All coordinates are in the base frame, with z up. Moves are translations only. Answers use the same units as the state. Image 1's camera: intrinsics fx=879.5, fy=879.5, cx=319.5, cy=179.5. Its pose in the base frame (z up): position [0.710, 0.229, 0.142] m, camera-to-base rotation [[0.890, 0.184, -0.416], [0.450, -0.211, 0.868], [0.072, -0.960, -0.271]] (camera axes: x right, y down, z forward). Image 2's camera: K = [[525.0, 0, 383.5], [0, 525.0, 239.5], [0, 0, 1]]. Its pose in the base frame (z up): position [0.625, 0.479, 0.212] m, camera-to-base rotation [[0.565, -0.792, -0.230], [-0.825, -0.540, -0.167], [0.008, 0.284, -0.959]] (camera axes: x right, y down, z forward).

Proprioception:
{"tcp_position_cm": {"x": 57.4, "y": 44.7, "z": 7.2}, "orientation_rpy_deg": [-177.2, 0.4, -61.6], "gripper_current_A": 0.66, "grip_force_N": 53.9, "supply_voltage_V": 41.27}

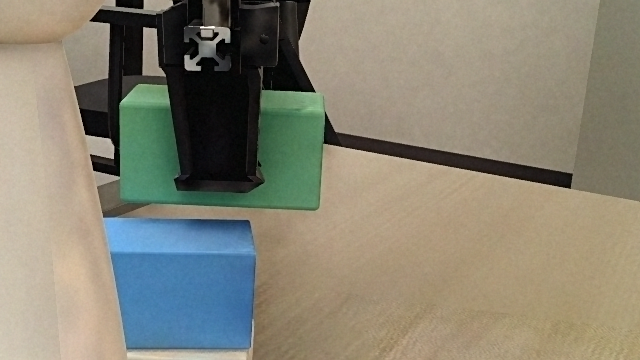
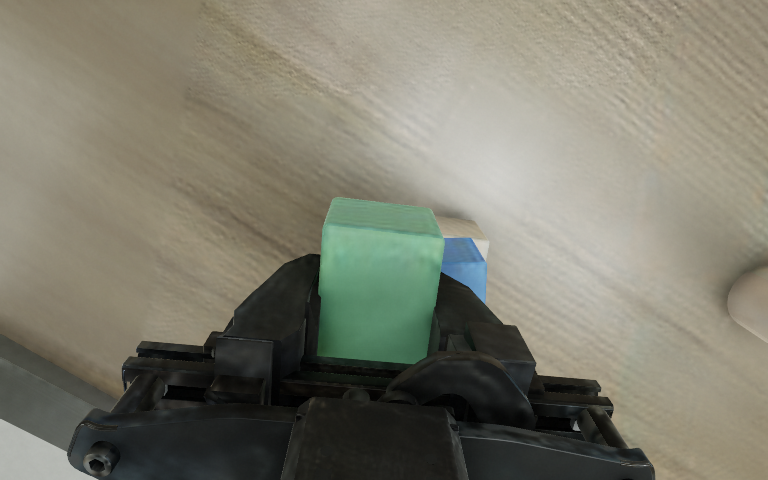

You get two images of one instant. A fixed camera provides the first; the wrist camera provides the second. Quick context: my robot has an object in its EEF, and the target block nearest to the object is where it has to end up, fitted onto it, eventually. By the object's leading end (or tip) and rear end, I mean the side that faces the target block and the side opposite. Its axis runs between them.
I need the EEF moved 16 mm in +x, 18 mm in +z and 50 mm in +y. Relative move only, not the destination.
{"x": 1.6, "y": 5.0, "z": 1.8}
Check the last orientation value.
[-177.2, 0.4, -61.6]
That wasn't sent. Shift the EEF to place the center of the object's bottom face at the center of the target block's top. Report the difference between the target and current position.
{"x": -0.5, "y": -3.0, "z": -0.6}
